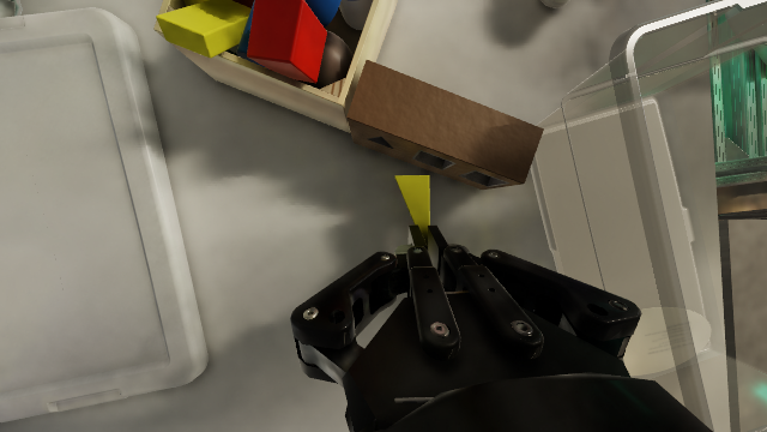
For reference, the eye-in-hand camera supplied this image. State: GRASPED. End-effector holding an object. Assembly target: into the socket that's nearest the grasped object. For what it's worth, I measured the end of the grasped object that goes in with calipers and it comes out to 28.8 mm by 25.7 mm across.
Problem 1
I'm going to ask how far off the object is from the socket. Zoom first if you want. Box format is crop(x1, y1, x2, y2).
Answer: crop(350, 90, 490, 230)
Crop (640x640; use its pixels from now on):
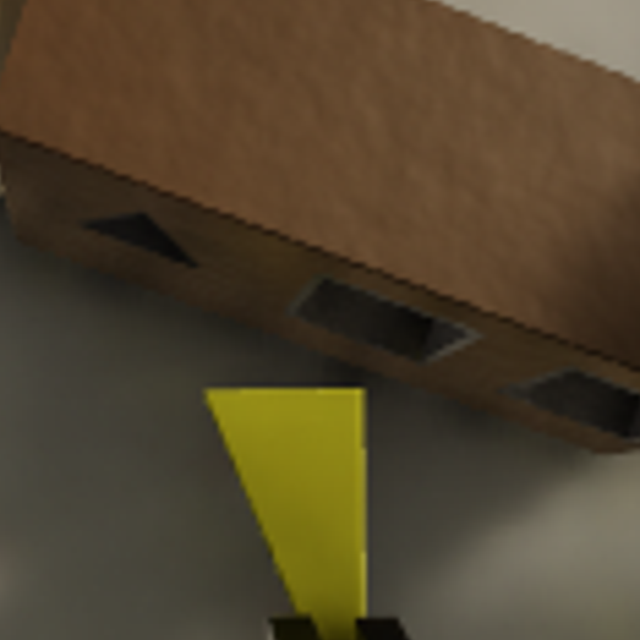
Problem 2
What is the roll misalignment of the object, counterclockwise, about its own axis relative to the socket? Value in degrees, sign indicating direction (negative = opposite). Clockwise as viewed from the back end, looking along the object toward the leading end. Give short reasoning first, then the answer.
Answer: Across its leading end, its midline runs from (211, 404) to (358, 401)
Matched to the socket, that would run from (211, 401) to (356, 403)
So it's rolled about 12° counterclockwise
Final answer: +12
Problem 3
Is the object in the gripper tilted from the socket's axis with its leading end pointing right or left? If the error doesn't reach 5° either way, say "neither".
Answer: left
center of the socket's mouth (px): (375, 323)
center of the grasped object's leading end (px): (284, 402)
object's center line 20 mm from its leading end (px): (283, 518)
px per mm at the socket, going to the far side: 1.5
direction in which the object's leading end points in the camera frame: [0.00, -1.00, 0.00]
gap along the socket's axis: 20.7 mm
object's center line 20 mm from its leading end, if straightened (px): (246, 512)
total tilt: 19°
